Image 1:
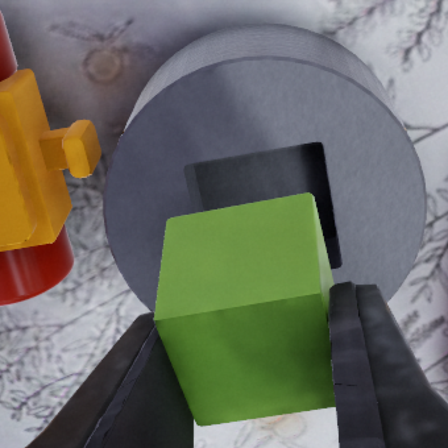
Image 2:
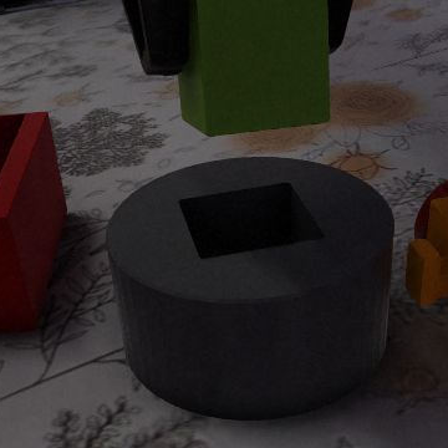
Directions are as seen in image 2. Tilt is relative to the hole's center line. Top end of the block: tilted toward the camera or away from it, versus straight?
Away
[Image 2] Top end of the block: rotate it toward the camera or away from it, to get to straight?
Toward
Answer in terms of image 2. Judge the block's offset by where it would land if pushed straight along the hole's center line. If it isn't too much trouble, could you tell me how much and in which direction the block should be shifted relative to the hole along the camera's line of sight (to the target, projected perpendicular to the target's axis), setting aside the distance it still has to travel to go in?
2.0 mm away from the camera
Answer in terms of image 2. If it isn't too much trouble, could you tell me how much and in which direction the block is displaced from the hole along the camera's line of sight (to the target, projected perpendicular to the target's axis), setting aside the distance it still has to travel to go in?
2.0 mm toward the camera
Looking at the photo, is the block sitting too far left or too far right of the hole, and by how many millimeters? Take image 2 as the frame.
Too far right, 1.9 mm
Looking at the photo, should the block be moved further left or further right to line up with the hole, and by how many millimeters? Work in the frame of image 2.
Further left, 1.9 mm
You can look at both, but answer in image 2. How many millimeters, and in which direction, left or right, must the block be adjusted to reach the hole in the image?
1.9 mm, left
